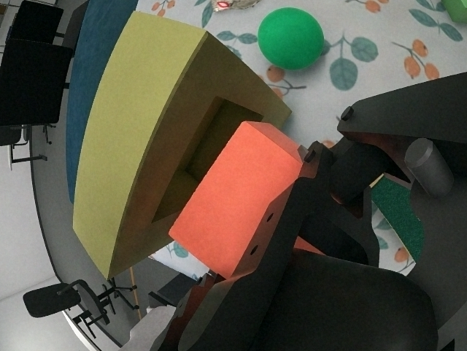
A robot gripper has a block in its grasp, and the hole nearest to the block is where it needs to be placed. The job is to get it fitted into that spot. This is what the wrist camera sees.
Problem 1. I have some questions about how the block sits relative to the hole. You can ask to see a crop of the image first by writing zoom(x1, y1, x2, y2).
zoom(100, 80, 340, 320)
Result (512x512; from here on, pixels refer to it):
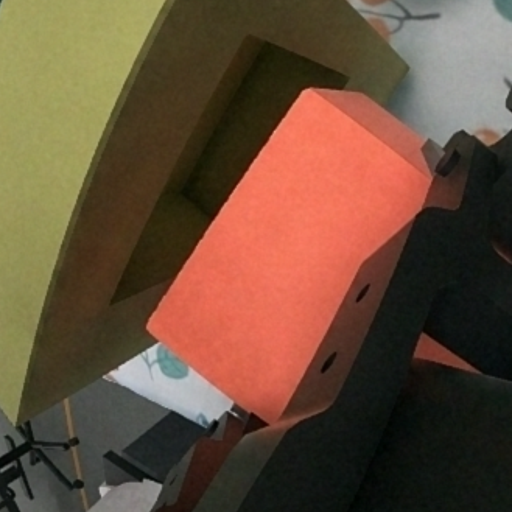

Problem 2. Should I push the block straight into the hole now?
No. Tilt the block's back end 8° nearer to the camera, pivoting on its leading end. Move the block 4.4 mm nearer to the camera. Then push it straight in.

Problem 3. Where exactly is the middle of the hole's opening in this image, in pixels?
(243, 176)

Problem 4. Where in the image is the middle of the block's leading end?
(264, 193)

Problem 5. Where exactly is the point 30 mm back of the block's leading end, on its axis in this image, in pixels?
(349, 262)

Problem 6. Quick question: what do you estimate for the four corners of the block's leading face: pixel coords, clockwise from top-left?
(305, 84), (359, 90), (245, 244), (142, 328)

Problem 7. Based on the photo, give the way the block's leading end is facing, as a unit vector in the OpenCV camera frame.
[-0.77, -0.63, 0.10]

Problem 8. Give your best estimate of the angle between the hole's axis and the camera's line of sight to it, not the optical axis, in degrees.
69°

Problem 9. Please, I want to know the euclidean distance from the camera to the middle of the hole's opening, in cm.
11.8 cm

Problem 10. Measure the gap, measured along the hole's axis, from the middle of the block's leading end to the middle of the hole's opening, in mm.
6.5 mm

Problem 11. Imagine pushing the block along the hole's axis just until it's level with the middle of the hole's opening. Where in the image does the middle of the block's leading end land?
(247, 179)

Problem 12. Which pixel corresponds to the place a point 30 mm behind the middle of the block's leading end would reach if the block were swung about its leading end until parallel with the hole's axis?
(349, 262)

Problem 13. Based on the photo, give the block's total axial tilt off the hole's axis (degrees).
8°
